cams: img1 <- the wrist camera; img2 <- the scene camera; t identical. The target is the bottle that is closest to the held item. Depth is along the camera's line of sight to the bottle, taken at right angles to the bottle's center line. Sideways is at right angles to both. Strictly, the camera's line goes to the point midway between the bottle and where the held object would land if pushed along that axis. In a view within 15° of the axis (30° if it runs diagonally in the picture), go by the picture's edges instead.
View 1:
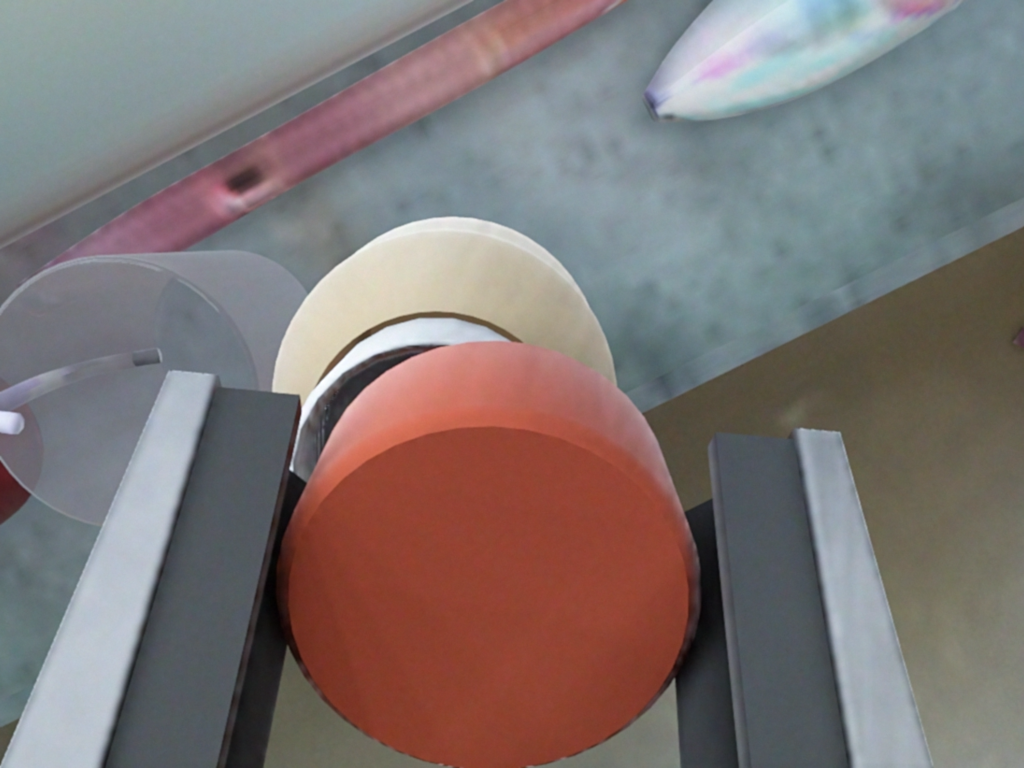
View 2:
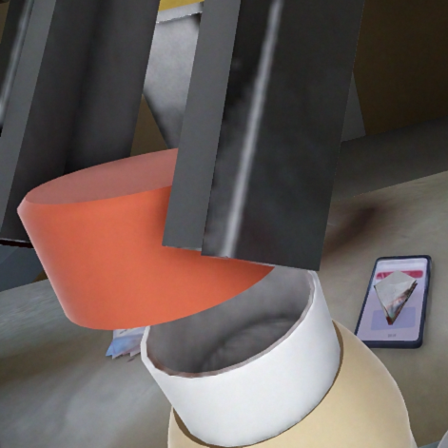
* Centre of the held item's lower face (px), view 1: (493, 509)
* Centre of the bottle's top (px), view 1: (430, 479)
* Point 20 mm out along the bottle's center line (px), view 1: (419, 538)
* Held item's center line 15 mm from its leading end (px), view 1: (489, 581)
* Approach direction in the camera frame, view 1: [-0.03, -0.19, 0.98]
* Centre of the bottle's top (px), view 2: (232, 306)
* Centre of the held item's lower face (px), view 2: (183, 266)
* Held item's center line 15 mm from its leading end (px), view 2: (159, 193)
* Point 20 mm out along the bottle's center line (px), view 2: (193, 222)
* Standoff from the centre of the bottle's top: 9.9 mm
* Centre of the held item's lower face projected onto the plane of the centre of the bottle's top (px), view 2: (203, 304)
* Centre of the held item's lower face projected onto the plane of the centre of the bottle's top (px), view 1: (492, 482)
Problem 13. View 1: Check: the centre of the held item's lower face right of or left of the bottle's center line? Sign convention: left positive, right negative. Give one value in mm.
-7.7
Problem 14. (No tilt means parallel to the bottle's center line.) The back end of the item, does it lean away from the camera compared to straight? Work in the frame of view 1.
Yes
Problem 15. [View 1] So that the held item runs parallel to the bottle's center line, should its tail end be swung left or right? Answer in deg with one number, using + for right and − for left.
1
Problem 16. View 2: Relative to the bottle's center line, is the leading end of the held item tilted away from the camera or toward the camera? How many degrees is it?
4° toward
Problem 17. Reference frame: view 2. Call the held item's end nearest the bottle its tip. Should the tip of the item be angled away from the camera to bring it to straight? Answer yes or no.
yes
